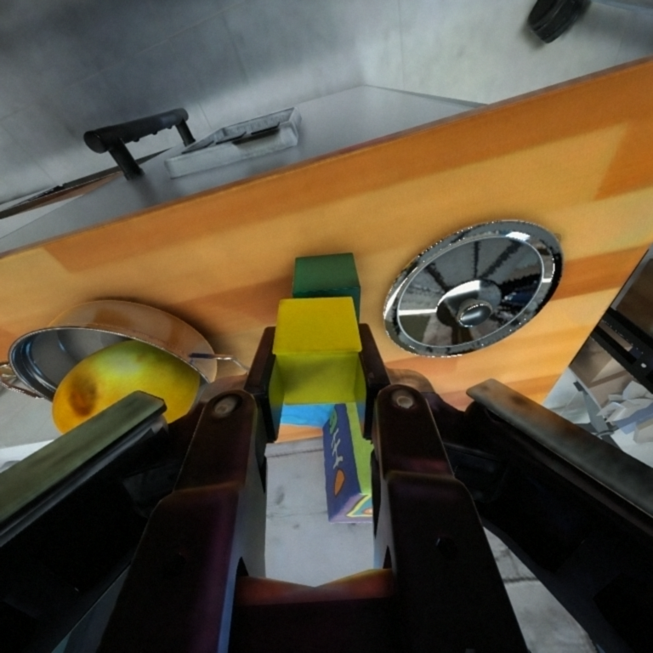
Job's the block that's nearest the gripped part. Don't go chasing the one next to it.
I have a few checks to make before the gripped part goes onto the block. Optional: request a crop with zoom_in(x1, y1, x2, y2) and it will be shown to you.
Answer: zoom_in(200, 210, 390, 400)
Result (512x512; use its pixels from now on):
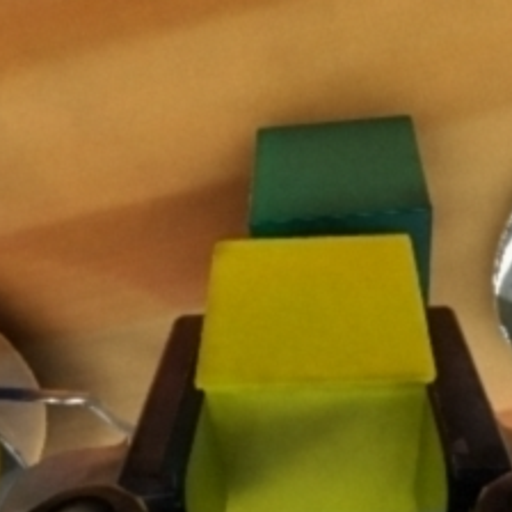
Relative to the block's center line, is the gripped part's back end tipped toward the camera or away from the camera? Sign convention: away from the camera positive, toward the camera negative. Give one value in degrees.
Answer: -1
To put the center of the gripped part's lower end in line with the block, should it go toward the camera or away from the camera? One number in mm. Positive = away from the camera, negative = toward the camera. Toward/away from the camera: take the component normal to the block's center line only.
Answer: +0.9
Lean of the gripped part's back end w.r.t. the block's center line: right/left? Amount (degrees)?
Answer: 0°
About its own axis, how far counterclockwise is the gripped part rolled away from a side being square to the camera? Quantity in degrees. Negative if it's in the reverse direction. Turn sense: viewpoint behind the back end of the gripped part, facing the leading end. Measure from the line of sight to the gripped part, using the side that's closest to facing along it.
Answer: +1
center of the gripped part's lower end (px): [316, 313]
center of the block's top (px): [345, 285]
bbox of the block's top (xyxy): [245, 206, 435, 352]
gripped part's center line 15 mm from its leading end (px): [318, 383]
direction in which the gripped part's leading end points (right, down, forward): [-0.04, -0.68, 0.73]
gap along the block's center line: 7.2 mm
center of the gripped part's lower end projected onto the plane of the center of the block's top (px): [315, 283]
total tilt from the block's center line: 1°
